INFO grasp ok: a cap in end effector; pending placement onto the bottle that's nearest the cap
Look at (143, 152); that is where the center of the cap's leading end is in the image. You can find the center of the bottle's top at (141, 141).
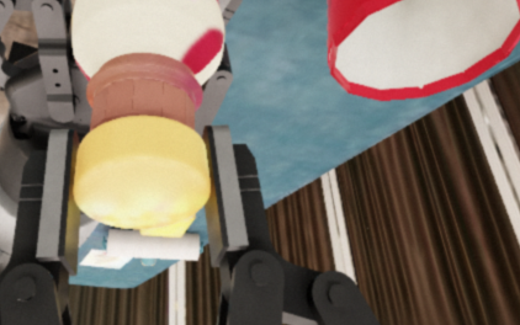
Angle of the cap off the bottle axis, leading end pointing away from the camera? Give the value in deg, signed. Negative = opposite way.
10
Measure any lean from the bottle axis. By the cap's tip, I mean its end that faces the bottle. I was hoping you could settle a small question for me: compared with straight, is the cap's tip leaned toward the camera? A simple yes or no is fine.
No
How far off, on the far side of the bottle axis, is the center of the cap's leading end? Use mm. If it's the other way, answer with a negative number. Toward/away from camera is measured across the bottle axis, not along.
-3
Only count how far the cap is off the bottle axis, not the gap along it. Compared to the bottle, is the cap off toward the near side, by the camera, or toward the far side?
Toward the near side, 3 mm.
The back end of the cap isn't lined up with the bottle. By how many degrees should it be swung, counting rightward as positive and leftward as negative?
-5°
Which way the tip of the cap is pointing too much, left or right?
It points too much to the left.
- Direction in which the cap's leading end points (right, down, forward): [-0.08, -0.77, 0.64]
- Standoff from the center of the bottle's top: 5 mm
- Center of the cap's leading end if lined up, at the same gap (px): (140, 156)
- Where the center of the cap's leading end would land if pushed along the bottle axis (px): (144, 137)
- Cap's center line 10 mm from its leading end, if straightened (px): (141, 182)
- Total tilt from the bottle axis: 11°
